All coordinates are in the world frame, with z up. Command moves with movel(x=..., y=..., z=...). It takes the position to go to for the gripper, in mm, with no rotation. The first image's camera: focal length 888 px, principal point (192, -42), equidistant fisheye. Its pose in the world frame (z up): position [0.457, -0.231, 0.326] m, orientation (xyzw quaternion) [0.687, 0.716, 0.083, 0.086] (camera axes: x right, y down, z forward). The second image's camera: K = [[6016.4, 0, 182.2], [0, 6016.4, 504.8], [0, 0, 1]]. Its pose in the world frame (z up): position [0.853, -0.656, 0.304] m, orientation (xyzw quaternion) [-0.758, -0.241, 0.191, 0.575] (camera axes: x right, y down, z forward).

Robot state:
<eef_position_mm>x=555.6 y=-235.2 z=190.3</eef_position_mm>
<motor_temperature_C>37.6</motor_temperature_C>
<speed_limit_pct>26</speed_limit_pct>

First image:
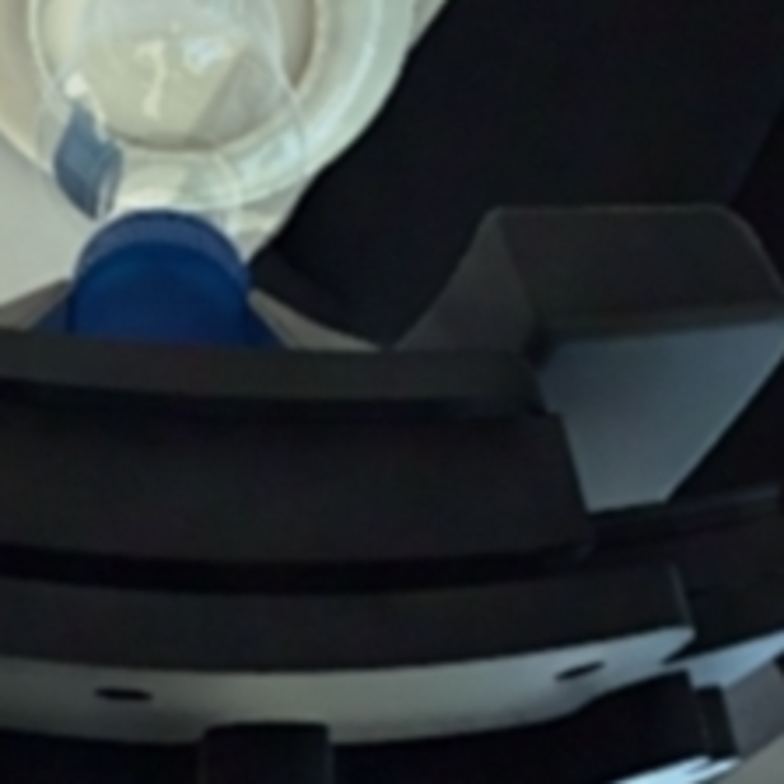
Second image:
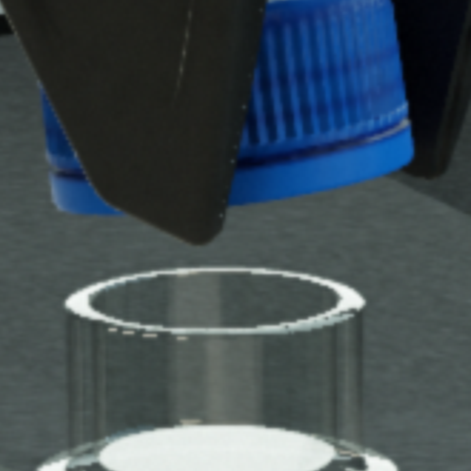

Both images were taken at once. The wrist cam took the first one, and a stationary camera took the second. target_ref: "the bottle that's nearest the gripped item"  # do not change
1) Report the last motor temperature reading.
37.6 C
